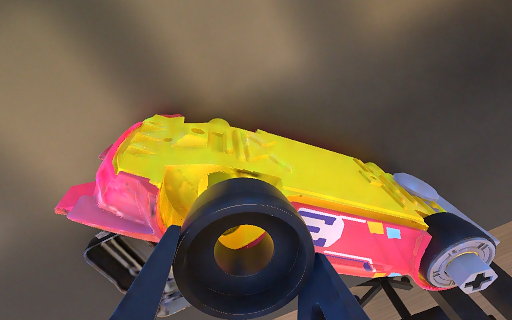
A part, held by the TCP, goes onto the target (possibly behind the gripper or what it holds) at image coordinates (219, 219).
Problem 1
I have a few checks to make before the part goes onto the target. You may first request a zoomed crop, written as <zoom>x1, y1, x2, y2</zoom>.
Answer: <zoom>150, 160, 310, 320</zoom>
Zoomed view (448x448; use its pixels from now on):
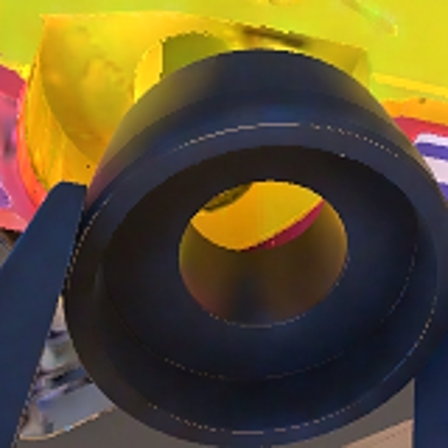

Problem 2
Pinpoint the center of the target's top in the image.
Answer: (195, 167)

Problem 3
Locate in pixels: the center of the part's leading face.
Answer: (255, 187)

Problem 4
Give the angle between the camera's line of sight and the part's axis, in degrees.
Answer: 33

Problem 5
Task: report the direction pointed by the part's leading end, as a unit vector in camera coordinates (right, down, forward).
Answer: [-0.13, -0.32, 0.94]

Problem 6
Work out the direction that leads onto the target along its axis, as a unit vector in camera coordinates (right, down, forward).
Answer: [-0.14, -0.46, 0.88]

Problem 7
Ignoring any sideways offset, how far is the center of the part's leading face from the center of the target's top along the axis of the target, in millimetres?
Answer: 5.9 mm

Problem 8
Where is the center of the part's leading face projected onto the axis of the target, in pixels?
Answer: (195, 194)

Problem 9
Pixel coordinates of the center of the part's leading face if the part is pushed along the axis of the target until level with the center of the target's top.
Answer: (251, 161)

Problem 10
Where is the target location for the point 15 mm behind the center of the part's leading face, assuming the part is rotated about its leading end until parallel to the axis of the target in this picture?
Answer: (265, 268)

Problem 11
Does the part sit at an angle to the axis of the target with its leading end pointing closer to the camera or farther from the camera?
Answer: Farther

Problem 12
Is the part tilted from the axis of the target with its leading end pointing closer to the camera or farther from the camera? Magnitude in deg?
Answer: 9° farther

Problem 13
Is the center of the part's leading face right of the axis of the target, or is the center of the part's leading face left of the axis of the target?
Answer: Right

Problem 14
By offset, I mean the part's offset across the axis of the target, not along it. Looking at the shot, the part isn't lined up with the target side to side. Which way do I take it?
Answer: Left

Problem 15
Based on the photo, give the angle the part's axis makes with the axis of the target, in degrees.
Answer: 9
